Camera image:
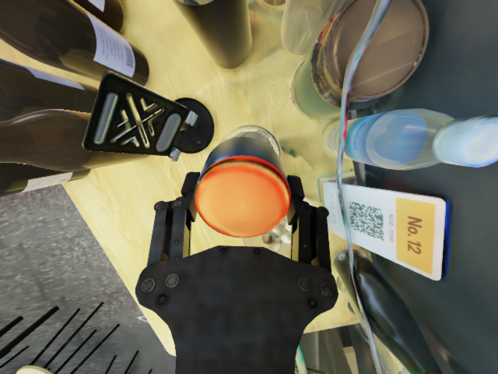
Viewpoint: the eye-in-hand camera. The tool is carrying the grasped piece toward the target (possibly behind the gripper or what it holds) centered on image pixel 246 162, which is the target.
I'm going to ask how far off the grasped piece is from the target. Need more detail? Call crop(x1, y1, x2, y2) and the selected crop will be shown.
crop(170, 80, 320, 230)
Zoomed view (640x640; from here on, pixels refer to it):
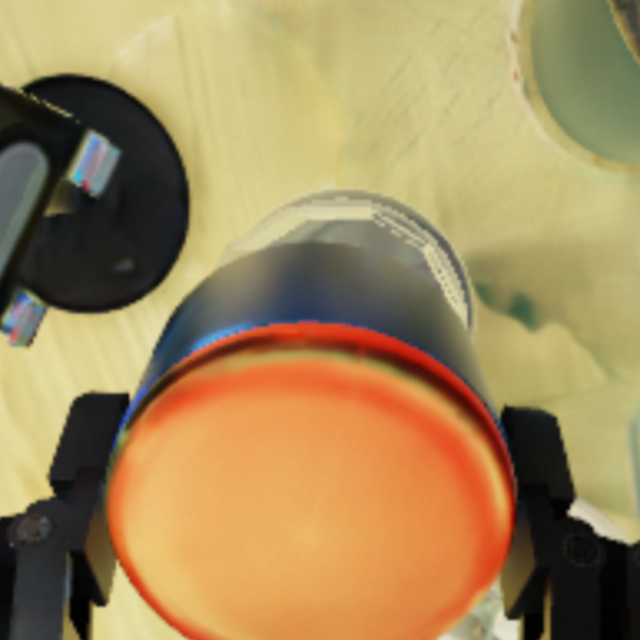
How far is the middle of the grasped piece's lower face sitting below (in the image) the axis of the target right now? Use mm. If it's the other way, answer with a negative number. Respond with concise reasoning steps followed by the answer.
Leading end at [316, 404], target at [328, 350]
Gap along the axis ≈ 9.8 mm
Pushed straight on, it lands at [321, 394]
Its miss has a component of 44.7 px toward the bottom of the picture
Scale that way ≈ 4.92 px/mm
Offset = 44.7 / 4.92 = 9.1 mm
Final answer: 9.1
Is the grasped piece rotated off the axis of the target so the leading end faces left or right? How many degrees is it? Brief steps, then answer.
Leading end at [316, 404]
30 mm back along its center line: [312, 491]
If it were straight, that would be at [295, 445]
The difference has a component of 15.6 px right
At about 6.39 px/mm, that's 15.6 / 6.39 = 2.4 mm
Its back end leans asin(2.4 / 30) = 5° that way, so its leading end points left
Final answer: Left, 5 degrees
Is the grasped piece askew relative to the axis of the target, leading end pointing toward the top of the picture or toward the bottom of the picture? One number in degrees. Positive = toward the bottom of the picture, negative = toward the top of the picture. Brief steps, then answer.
Leading end at [316, 404]
30 mm back along its center line: [312, 491]
If it were straight, that would be at [295, 445]
The difference has a component of 48.0 px toward the bottom of the picture
At about 6.19 px/mm, that's 48.0 / 6.19 = 7.8 mm
Its back end leans asin(7.8 / 30) = 15° that way, so its leading end points toward the top of the picture
Final answer: -15
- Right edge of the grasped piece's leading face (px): [480, 401]
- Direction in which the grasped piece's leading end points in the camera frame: [-0.01, -0.51, 0.86]
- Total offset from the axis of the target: 9.2 mm
